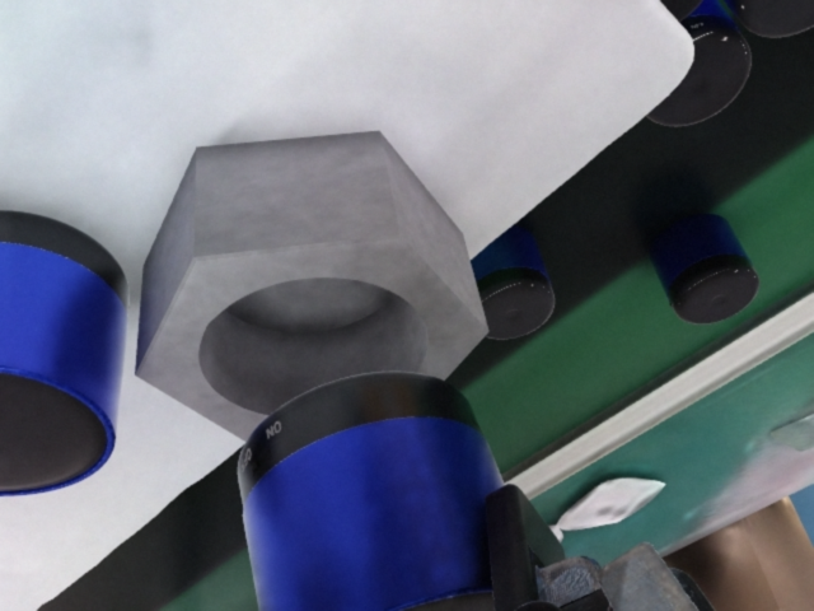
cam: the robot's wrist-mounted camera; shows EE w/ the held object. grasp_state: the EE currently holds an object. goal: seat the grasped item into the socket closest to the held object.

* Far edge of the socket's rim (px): [323, 417]
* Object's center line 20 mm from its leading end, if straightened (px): [363, 507]
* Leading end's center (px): [354, 433]
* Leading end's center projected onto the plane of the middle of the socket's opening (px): [344, 350]
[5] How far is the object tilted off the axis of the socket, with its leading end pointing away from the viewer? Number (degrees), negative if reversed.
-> -1
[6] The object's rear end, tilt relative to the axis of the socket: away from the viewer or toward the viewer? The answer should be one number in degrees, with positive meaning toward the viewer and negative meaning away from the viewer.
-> -1
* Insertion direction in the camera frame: [-0.14, -0.76, 0.64]
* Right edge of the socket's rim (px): [428, 342]
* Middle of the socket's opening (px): [315, 354]
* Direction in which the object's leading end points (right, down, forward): [-0.28, -0.75, 0.60]
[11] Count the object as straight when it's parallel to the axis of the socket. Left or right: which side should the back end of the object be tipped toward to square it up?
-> Left
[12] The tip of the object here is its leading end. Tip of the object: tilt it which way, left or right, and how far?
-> 8° to the right
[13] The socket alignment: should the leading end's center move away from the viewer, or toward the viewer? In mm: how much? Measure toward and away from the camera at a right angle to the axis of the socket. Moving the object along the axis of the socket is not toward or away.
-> 0.4 mm away
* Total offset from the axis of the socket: 7.6 mm
